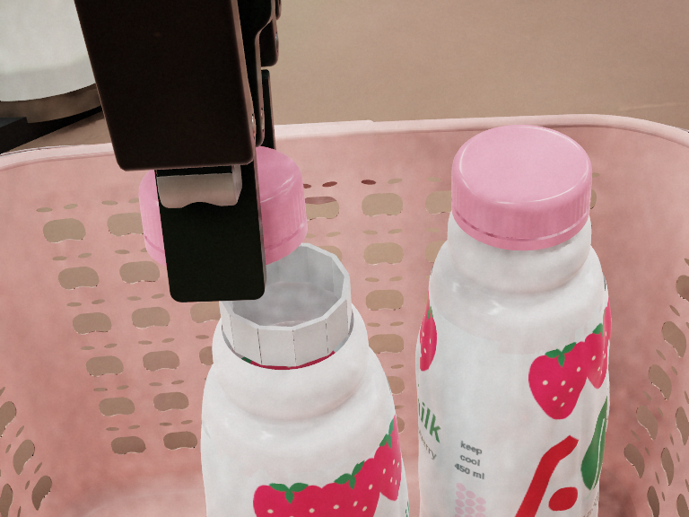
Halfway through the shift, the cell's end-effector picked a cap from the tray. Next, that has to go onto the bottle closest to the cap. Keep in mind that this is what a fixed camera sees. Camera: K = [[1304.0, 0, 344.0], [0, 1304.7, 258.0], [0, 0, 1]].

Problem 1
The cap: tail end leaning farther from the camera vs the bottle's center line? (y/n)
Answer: yes
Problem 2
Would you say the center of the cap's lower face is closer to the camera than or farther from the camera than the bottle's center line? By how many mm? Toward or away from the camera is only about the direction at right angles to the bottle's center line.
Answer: closer, 2 mm
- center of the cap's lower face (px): (226, 233)
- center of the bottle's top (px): (283, 284)
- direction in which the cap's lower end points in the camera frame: [0.06, 0.87, 0.48]
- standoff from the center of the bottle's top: 21 mm
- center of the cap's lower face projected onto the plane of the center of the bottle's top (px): (235, 295)
